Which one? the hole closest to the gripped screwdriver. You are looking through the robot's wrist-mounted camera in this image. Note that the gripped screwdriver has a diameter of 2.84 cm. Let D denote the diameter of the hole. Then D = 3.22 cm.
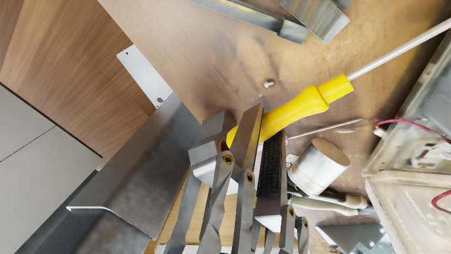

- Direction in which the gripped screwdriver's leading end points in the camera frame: [-0.69, 0.44, 0.58]
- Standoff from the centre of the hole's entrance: 10 mm
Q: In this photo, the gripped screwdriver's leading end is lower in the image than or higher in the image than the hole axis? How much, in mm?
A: Higher, 8 mm
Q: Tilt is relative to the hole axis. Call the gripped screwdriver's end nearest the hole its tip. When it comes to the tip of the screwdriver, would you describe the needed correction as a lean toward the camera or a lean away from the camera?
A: Toward
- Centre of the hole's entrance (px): [229, 151]
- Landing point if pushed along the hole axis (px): [223, 146]
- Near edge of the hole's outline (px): [222, 154]
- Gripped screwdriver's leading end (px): [230, 144]
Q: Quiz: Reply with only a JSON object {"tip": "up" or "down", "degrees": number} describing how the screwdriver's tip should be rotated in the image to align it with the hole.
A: {"tip": "up", "degrees": 7}
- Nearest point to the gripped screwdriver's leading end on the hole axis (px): [236, 149]
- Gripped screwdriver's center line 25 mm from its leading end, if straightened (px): [249, 137]
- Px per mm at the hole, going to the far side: 0.4
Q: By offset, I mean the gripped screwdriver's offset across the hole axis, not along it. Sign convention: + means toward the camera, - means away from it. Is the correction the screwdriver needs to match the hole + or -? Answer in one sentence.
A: The correction is -.
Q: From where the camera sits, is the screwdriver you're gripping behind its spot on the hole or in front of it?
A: In front
